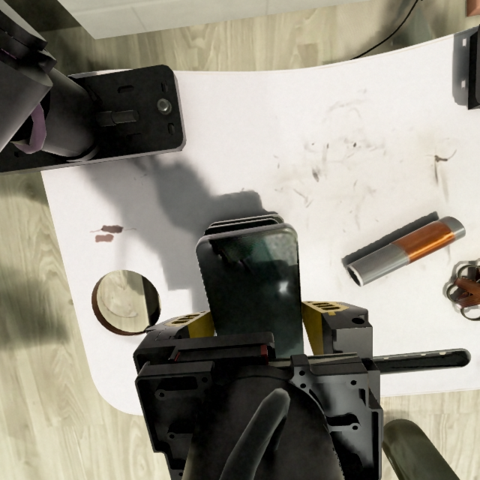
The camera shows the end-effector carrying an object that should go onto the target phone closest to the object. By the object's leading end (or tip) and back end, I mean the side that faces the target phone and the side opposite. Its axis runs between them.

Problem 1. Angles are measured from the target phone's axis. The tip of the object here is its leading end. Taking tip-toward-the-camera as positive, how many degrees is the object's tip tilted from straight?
14 degrees

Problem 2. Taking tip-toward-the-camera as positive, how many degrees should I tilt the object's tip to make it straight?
-14 degrees

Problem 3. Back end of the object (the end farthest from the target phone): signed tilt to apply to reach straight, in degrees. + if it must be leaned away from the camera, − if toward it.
-14°

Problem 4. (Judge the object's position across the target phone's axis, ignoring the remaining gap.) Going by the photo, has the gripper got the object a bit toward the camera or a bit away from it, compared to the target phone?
A bit toward the camera, 5.2 mm.

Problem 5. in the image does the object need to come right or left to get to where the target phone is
left

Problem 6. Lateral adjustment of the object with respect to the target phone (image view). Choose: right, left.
Left
